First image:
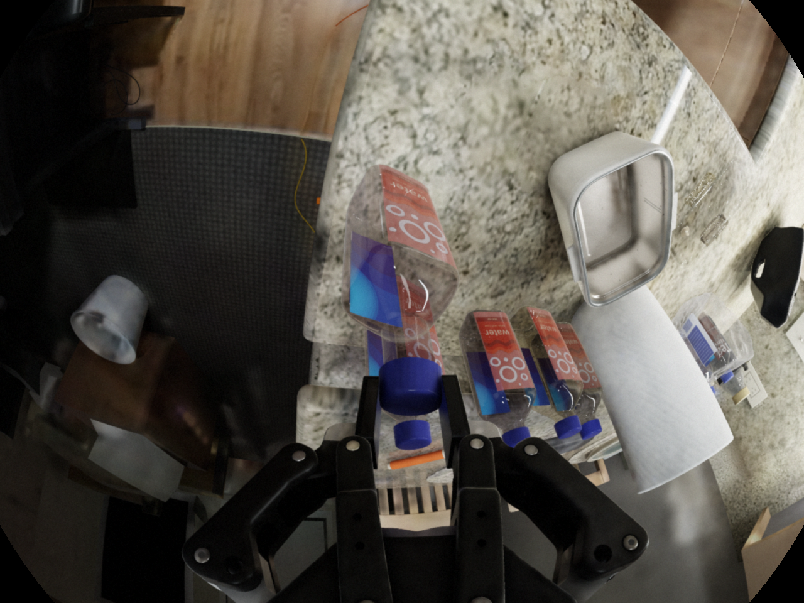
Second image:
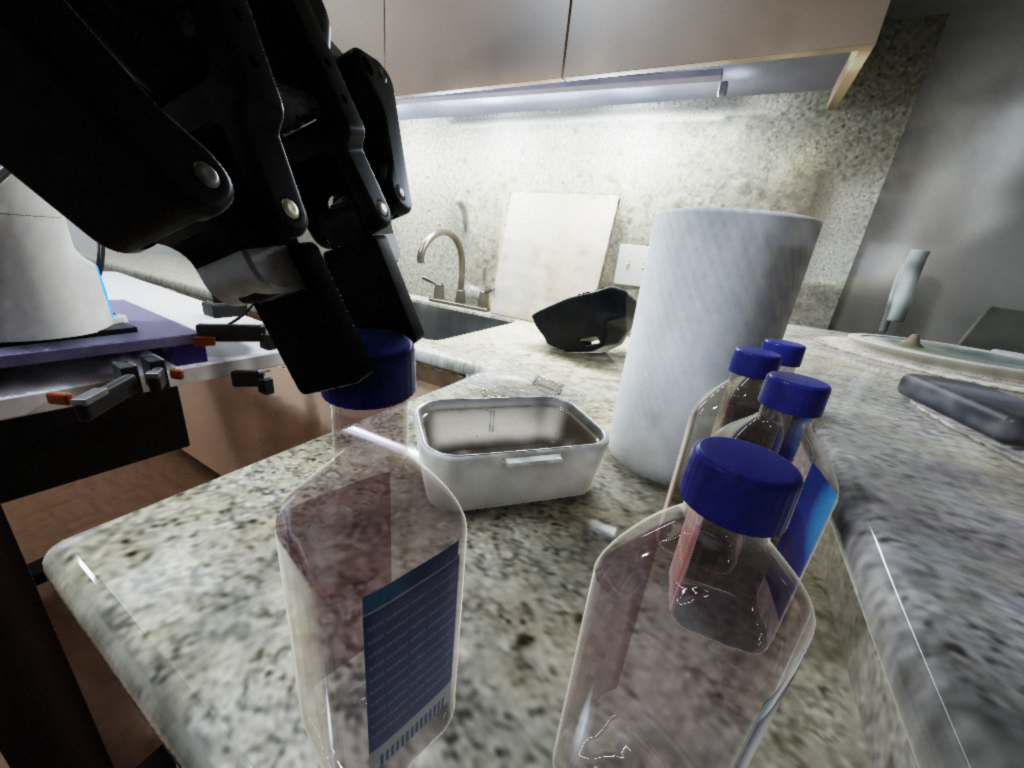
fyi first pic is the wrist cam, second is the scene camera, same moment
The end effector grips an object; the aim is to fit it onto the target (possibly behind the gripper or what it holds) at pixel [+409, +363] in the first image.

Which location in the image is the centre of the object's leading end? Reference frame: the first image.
(410, 373)
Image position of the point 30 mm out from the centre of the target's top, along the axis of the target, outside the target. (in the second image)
(368, 317)
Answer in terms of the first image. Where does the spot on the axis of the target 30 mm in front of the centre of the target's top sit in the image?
(417, 419)
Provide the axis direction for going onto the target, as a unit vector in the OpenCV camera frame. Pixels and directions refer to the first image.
[-0.10, -0.72, 0.69]
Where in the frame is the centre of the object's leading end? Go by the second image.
(370, 387)
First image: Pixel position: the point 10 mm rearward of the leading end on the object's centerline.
(410, 392)
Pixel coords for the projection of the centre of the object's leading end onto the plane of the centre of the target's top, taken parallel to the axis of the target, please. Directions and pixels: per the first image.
(409, 364)
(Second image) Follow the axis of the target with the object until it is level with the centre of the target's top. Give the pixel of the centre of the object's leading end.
(370, 402)
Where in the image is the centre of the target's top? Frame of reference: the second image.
(371, 402)
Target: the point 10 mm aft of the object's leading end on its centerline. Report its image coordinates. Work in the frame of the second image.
(368, 360)
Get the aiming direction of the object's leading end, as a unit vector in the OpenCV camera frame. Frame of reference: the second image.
[-0.10, 0.89, 0.44]
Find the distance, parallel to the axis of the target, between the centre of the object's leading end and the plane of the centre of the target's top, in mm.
5.7 mm
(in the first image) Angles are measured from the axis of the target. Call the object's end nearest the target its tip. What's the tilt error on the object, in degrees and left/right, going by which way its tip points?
6° right
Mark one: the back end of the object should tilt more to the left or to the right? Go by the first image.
right
